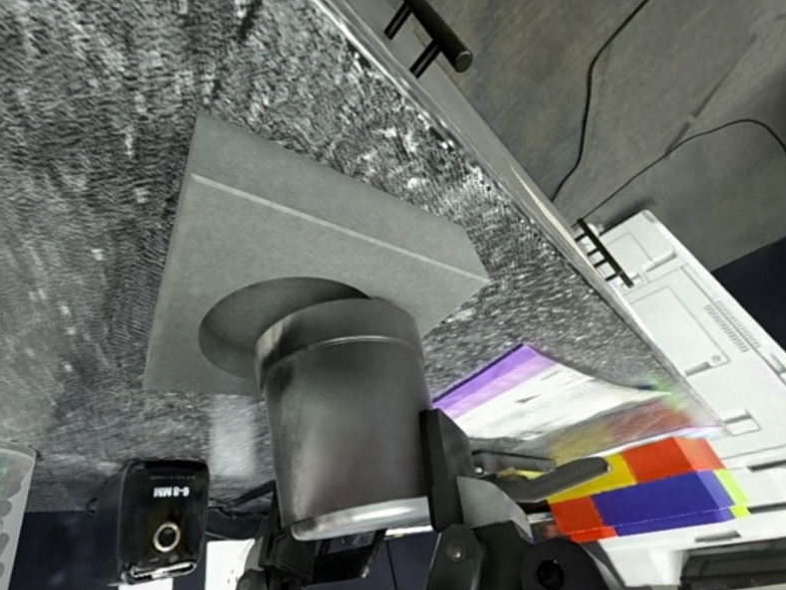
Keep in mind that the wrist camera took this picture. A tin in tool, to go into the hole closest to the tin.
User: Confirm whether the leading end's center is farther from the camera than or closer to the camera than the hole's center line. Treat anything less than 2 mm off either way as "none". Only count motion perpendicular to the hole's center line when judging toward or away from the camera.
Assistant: farther

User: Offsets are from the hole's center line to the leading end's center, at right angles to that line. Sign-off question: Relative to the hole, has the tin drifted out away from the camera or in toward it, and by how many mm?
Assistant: Out away from the camera, 8.4 mm

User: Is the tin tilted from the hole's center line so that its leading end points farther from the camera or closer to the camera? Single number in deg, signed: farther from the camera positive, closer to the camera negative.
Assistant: -1.0

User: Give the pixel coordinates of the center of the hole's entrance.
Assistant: (293, 340)

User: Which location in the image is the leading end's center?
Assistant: (336, 350)

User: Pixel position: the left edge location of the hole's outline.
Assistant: (202, 353)

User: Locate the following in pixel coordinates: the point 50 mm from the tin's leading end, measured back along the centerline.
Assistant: (357, 462)

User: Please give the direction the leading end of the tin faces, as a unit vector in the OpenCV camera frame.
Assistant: [-0.15, -0.85, 0.51]

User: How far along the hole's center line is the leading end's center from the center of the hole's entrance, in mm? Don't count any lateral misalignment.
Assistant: 3.3 mm

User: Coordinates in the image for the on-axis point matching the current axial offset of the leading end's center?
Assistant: (294, 346)

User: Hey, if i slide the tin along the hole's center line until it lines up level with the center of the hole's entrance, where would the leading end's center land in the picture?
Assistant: (335, 344)
